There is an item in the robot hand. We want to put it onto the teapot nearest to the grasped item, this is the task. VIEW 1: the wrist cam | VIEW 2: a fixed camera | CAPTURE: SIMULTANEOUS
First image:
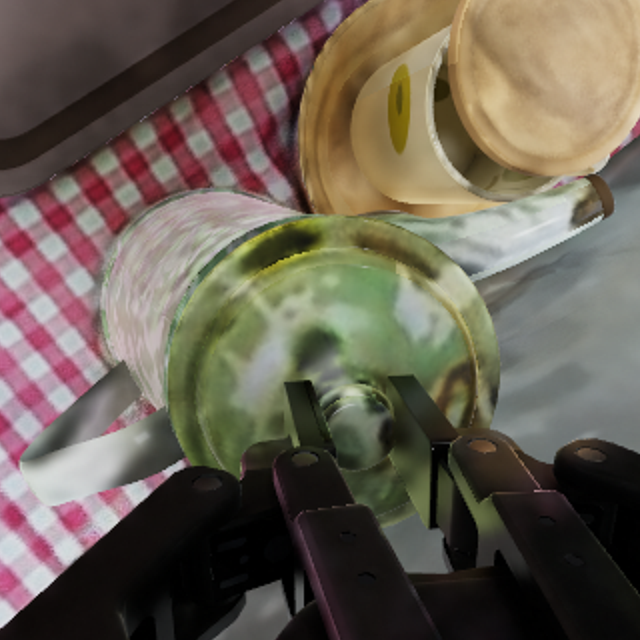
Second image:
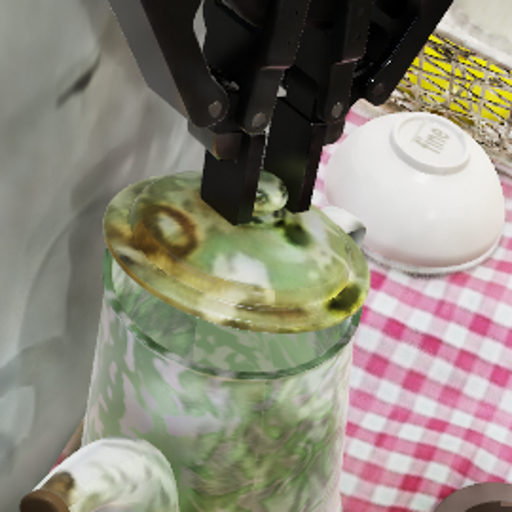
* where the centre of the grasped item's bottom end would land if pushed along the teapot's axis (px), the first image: (317, 373)
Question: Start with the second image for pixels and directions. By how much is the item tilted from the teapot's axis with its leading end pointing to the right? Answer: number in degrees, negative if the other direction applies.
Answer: -4
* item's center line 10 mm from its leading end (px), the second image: (246, 232)
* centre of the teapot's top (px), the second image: (237, 280)
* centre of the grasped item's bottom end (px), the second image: (241, 253)
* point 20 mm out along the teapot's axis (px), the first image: (340, 390)
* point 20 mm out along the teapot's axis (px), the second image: (242, 245)
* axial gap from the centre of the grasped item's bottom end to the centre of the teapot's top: 15.5 mm
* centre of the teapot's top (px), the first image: (317, 374)
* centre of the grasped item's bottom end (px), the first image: (334, 385)
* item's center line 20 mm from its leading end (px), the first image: (346, 413)
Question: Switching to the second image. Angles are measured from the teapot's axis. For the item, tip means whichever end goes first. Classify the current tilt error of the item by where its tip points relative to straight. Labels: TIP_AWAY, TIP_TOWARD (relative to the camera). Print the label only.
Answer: TIP_TOWARD
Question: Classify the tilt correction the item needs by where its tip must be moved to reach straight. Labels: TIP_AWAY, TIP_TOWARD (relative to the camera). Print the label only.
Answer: TIP_AWAY
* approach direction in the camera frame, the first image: [-0.25, -0.18, 0.95]
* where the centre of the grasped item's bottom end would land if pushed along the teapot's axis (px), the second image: (238, 281)
